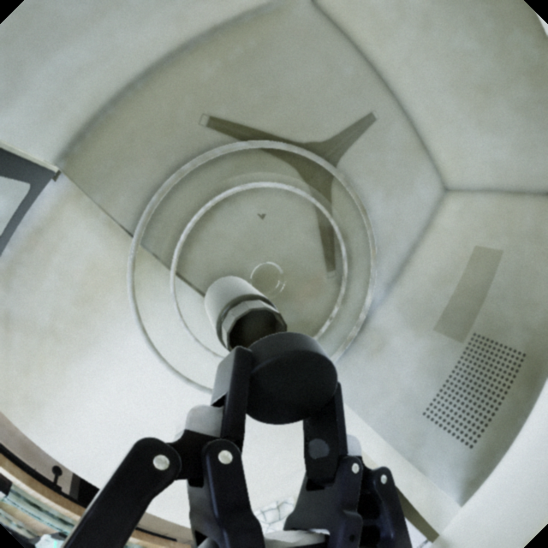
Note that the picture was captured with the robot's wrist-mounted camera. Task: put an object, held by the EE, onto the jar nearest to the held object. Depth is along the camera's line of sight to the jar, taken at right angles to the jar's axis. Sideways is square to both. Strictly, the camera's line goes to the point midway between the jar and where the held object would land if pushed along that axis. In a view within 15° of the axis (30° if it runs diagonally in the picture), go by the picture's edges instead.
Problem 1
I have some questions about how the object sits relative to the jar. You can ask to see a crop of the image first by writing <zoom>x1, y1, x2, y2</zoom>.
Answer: <zoom>210, 250, 390, 430</zoom>
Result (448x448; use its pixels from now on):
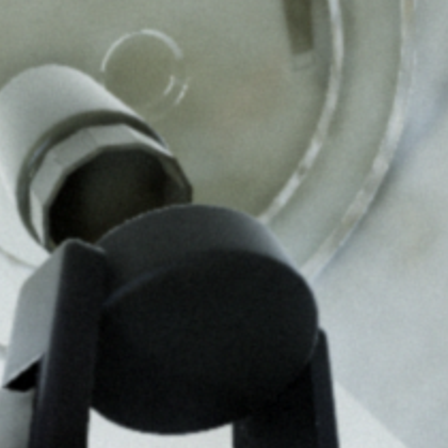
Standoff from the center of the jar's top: 33.0 mm
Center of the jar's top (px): (120, 218)
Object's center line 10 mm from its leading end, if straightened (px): (202, 326)
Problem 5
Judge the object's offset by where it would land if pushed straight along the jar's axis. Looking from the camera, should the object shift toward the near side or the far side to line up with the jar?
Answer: Near side
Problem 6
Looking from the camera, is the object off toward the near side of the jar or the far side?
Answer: Far side
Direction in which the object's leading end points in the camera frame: [-0.20, -0.30, 0.93]
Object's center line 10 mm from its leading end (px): (191, 332)
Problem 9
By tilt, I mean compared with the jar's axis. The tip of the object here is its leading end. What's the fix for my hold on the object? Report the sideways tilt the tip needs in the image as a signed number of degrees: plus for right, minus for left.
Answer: -12°
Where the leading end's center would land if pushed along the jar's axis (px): (120, 223)
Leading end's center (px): (178, 297)
